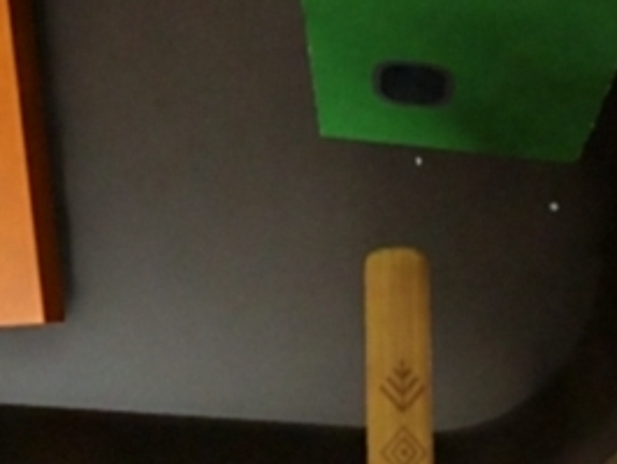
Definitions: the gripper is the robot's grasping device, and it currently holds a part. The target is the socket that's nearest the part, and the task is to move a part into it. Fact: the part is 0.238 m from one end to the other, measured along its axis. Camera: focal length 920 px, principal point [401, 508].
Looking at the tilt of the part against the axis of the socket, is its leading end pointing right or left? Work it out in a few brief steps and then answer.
Leading end at [396, 256]
10 mm back along its center line: [398, 345]
If it were straight, that would be at [387, 344]
The difference has a component of 11.0 px right
At about 9.17 px/mm, that's 11.0 / 9.17 = 1.2 mm
Its back end leans asin(1.2 / 10) = 7° that way, so its leading end points left
Answer: Left
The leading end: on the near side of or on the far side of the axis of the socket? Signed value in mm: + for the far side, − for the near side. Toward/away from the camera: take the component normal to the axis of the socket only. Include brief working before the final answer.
Leading end at [396, 256], socket at [412, 85]
Gap along the axis ≈ 21.5 mm
Pushed straight in, it lands at [416, 71]
Its miss has a component of 14.2 px to the near side
Scale that way ≈ 4.9 px/mm
Offset = 14.2 / 4.9 = 2.9 mm
Answer: -2.9
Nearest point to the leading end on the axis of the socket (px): [393, 265]
